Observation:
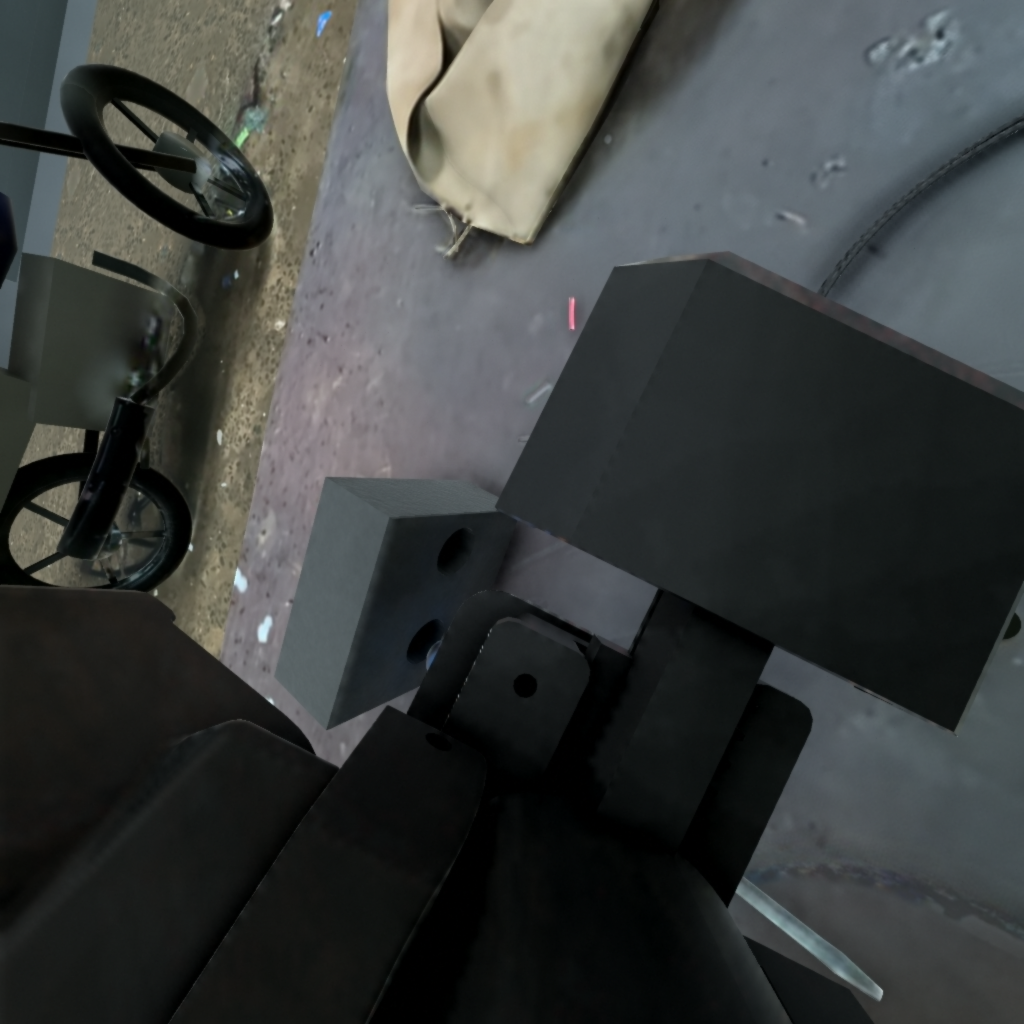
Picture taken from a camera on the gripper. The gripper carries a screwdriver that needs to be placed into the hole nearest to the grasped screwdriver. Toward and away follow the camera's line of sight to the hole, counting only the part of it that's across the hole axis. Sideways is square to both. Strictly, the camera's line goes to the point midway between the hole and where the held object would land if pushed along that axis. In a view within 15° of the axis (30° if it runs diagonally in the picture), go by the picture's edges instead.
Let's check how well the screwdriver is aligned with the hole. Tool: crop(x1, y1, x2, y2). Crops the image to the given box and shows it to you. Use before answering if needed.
crop(370, 570, 470, 670)
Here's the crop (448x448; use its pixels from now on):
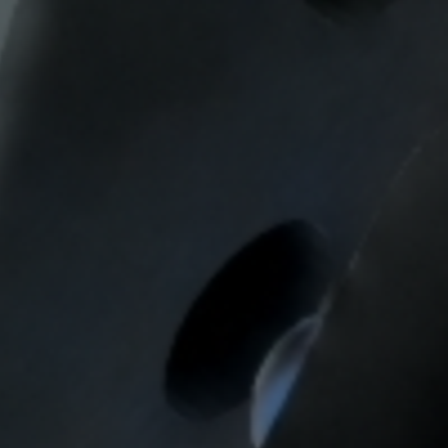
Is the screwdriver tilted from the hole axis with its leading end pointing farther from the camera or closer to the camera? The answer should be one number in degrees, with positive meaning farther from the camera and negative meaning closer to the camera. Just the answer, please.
4
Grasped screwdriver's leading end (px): (292, 361)
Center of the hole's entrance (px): (251, 320)
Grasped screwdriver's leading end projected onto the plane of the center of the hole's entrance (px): (247, 326)
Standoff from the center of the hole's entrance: 5 mm
